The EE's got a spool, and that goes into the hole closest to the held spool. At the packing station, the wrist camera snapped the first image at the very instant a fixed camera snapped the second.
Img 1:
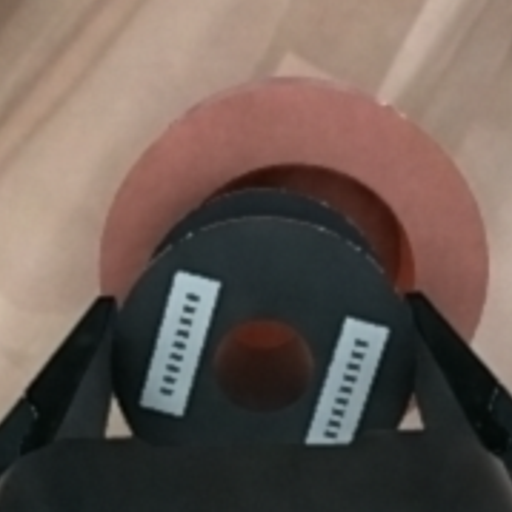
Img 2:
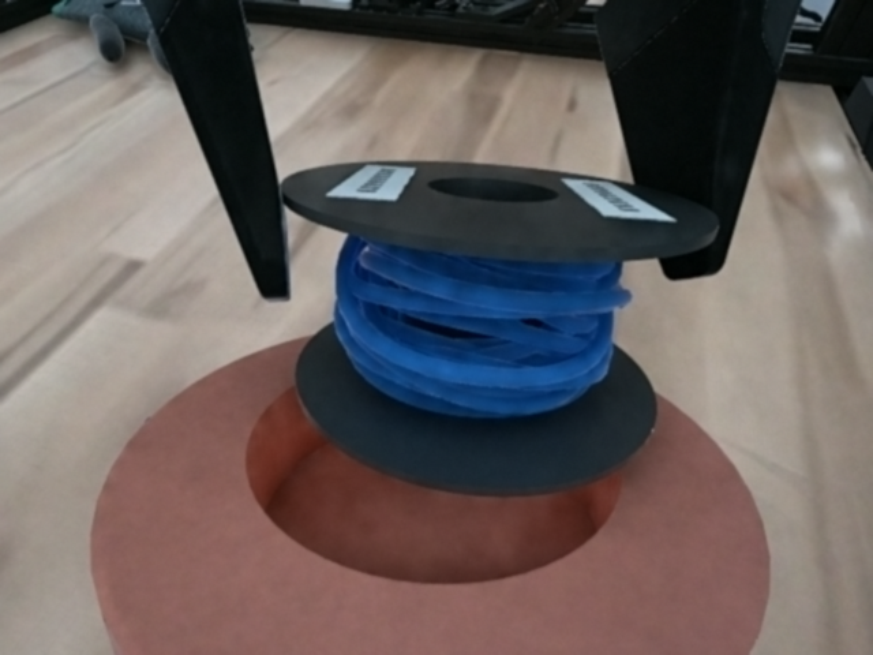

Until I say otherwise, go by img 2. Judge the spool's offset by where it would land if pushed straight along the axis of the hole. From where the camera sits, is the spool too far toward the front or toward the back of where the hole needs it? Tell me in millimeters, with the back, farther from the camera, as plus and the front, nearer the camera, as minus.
+6.9 mm
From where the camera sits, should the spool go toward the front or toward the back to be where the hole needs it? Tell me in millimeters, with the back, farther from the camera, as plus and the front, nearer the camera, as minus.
-6.9 mm
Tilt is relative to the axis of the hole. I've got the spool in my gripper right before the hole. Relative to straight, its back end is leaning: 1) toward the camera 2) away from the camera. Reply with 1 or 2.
1
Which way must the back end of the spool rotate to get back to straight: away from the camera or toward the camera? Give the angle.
Away from the camera, 3°
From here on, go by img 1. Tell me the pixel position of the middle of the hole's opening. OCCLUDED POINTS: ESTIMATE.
[293, 281]
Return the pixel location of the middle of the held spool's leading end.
[264, 310]
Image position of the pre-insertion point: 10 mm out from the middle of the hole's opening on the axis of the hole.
[294, 294]
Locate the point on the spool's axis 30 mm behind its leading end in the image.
[263, 355]
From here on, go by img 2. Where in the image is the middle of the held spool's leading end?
[472, 368]
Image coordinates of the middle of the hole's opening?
[435, 428]
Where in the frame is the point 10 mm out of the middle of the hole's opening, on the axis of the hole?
[437, 385]
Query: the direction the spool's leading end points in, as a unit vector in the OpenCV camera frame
[-0.06, 0.90, 0.44]
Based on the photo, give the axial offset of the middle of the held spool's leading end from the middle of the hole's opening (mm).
10.9 mm
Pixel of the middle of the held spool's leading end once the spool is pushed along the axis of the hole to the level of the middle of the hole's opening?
[469, 412]
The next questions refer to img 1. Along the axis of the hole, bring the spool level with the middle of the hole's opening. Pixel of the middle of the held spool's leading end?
[264, 295]
